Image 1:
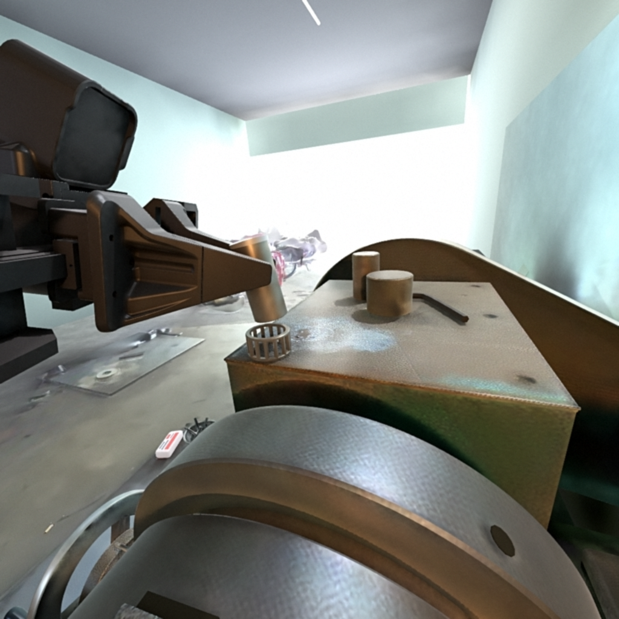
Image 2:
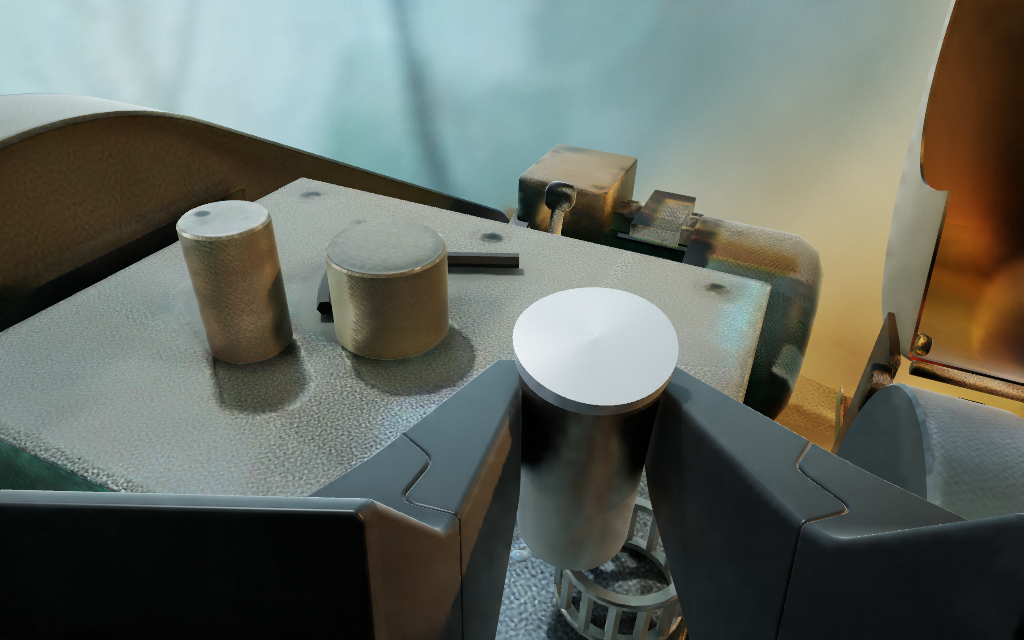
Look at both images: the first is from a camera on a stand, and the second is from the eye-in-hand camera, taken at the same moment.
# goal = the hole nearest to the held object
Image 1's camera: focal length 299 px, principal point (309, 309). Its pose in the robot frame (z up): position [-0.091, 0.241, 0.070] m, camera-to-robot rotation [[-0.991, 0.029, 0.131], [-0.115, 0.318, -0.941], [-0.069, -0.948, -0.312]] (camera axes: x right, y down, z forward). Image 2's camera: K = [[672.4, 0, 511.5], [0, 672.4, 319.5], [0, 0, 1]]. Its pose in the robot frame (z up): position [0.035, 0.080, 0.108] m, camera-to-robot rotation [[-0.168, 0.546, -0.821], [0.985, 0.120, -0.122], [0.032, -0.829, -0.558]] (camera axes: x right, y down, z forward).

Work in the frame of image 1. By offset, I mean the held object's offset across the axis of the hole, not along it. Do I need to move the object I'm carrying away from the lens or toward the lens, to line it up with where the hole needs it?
I need to move it toward the lens.

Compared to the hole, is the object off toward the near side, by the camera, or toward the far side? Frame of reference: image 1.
Toward the far side, 9.7 mm.

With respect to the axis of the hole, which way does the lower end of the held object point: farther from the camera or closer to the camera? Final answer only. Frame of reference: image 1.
Closer
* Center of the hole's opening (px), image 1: (267, 330)
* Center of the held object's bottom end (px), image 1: (271, 316)
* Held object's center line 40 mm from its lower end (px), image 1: (251, 249)
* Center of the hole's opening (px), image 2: (626, 545)
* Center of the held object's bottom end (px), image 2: (572, 518)
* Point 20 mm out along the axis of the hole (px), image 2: (641, 466)
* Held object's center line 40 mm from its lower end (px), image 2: (591, 367)
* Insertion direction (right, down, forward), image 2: [-0.03, 0.83, 0.56]
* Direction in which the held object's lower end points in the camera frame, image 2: [0.00, 0.72, 0.69]
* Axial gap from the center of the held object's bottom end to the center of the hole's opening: 0.46 cm
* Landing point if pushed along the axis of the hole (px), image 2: (570, 535)
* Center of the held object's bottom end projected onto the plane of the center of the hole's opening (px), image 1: (272, 324)

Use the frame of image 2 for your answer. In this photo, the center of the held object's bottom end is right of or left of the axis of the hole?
Left

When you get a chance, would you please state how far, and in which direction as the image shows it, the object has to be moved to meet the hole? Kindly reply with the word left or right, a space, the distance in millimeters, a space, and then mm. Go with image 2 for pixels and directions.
right 10.1 mm
